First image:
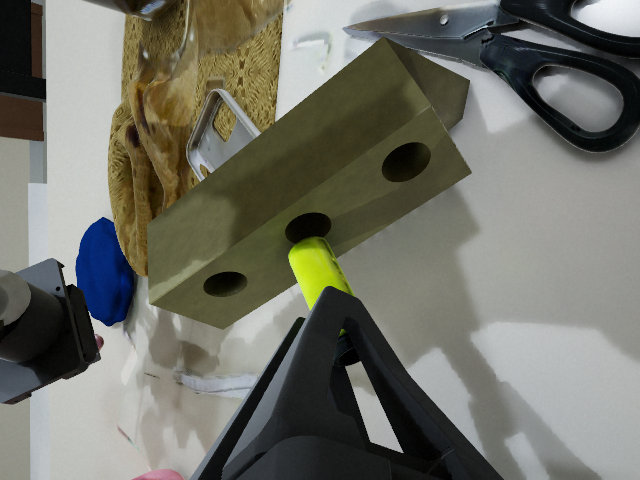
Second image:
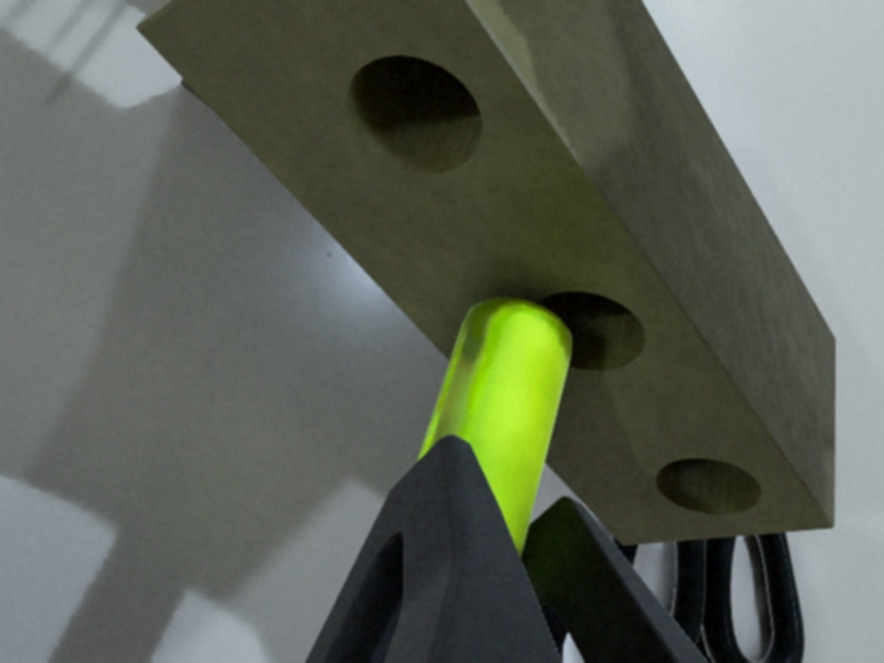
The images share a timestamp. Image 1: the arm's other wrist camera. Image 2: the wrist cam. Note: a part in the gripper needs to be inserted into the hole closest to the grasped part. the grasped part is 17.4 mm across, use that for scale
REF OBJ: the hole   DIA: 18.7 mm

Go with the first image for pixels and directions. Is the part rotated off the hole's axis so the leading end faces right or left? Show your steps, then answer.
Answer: Leading end at [307, 249]
30 mm back along its center line: [336, 310]
If it were straight, that would be at [326, 312]
The difference has a component of 9.8 px right
At about 2.74 px/mm, that's 9.8 / 2.74 = 3.6 mm
Its back end leans asin(3.6 / 30) = 7° that way, so its leading end points left
So: left

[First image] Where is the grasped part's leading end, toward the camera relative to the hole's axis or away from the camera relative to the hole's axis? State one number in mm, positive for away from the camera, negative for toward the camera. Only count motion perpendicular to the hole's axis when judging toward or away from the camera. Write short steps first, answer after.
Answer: The first image: leading end at [307, 249], hole at [308, 228]
The second image: leading end at [520, 326], hole at [584, 332]
Let g be the gap along the axis, d the offset away from the first image's camera, and s the offset to the right in the first image
s ≈ -2.8 mm
In the first image it looks 7.7 mm out along the axis: 0.78 g + 0.63 d + 0.01 s = 7.7
In the second image it looks -9.9 mm across the axis (right is positive): -0.98 d + 0.22 s = -9.9
Solving: g = 2.3 mm, d = 9.5 mm
So: 9.5

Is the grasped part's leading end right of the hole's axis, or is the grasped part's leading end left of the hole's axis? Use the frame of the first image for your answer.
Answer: left

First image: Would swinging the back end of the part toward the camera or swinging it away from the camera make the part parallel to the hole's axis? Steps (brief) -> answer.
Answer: Leading end at [307, 249]
30 mm back along its center line: [336, 310]
If it were straight, that would be at [326, 312]
The difference has a component of 1.5 px away from the camera
At about 1.3 px/mm, that's 1.5 / 1.3 = 1.2 mm
Its back end leans asin(1.2 / 30) = 2° that way, so its leading end points toward the camera
So: toward
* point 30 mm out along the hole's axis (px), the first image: [328, 292]
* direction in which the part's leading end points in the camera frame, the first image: [-0.37, -0.74, 0.56]
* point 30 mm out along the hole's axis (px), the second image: [546, 497]
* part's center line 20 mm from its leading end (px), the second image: [487, 439]
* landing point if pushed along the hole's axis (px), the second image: [523, 316]
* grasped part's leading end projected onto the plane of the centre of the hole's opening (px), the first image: [305, 245]

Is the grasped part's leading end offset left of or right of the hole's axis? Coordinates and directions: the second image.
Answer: left

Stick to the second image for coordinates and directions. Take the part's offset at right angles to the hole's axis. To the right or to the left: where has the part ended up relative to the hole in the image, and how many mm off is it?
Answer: To the left, 9.9 mm
